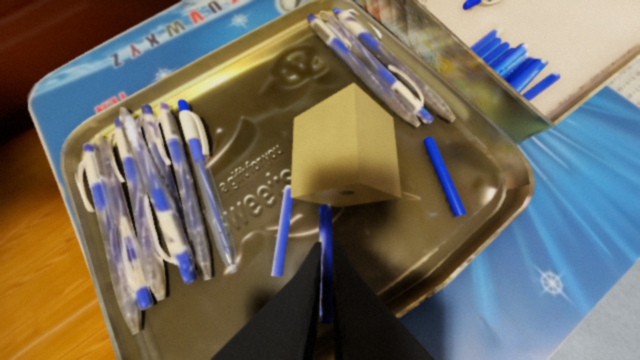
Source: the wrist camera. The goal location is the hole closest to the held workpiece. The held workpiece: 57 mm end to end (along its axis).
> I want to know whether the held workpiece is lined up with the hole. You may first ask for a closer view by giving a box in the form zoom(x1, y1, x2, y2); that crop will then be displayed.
zoom(290, 160, 390, 260)
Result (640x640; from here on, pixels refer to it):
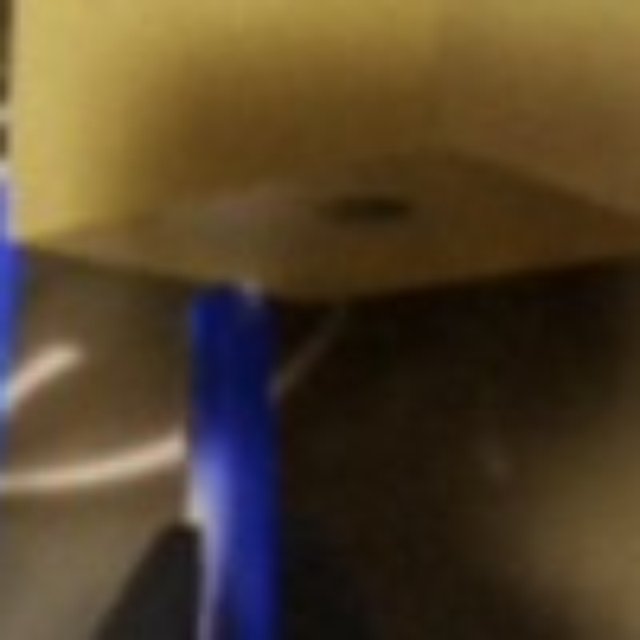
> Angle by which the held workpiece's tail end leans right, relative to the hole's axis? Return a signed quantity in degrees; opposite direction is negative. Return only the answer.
0
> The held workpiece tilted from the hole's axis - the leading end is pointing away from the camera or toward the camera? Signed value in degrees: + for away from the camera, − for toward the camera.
-9
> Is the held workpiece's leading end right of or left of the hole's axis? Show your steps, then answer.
Leading end at (227, 282), hole at (362, 210)
Gap along the axis ≈ 4.0 mm
Pushed straight in, it lands at (226, 234)
Its miss has a component of 135.6 px left
Scale that way ≈ 12.53 px/mm
Offset = 135.6 / 12.53 = 10.8 mm
=> left
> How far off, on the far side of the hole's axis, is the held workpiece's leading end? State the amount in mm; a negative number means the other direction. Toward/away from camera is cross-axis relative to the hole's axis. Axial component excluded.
7.9
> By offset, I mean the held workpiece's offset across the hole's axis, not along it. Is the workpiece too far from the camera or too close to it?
Too far from the camera, by 7.9 mm.
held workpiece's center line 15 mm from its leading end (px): (228, 469)
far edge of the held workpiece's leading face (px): (228, 283)
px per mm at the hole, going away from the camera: 3.1
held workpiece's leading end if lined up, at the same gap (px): (363, 261)
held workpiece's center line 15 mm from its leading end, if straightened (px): (227, 469)
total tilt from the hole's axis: 9°
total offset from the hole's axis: 13.4 mm
